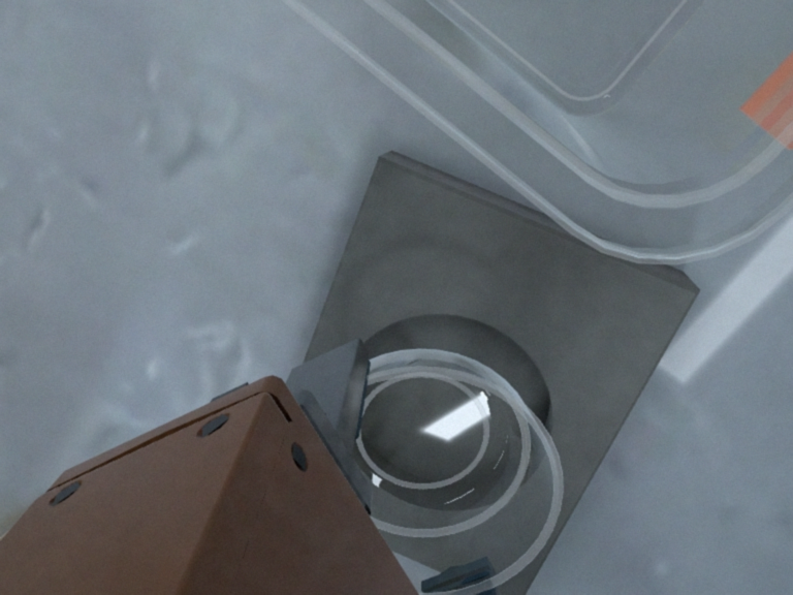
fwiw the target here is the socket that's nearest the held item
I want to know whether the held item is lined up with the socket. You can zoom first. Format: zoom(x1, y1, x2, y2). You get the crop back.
zoom(180, 140, 600, 560)
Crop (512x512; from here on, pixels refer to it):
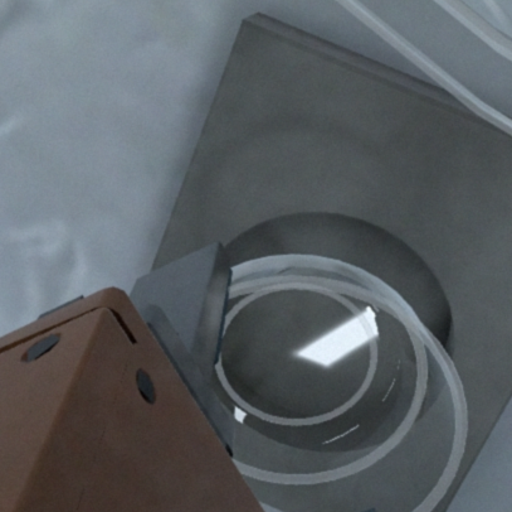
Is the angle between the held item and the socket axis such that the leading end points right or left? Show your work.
Leading end at [295, 353]
30 mm back along its center line: [295, 417]
If it were straight, that would be at [279, 410]
The difference has a component of 17.3 px right
At about 4.05 px/mm, that's 17.3 / 4.05 = 4.3 mm
Its tail end leans asin(4.3 / 30) = 8° that way, so its leading end points left
So: left
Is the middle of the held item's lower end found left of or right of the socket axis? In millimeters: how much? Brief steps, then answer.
Leading end at [295, 353], socket at [319, 337]
Gap along the axis ≈ 9.5 mm
Pushed straight in, it lands at [299, 337]
Its miss has a component of 19.3 px left
Scale that way ≈ 3.44 px/mm
Offset = 19.3 / 3.44 = 5.6 mm
So: left, 5.6 mm
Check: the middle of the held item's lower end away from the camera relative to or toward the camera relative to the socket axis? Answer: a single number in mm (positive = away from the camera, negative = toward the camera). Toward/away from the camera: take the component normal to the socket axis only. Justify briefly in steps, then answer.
Leading end at [295, 353], socket at [319, 337]
Gap along the axis ≈ 9.5 mm
Pushed straight in, it lands at [299, 337]
Its miss has a component of 5.9 px away from the camera
Scale that way ≈ 3.07 px/mm
Offset = 5.9 / 3.07 = 1.9 mm
So: 1.9
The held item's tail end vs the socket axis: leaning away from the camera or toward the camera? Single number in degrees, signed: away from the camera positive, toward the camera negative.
2
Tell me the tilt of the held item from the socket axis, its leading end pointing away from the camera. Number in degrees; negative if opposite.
-2
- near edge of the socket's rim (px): [351, 216]
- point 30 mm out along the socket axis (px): [307, 390]
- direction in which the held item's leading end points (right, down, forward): [0.04, -0.35, 0.94]
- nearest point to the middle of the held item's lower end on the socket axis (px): [316, 352]
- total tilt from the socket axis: 8 degrees
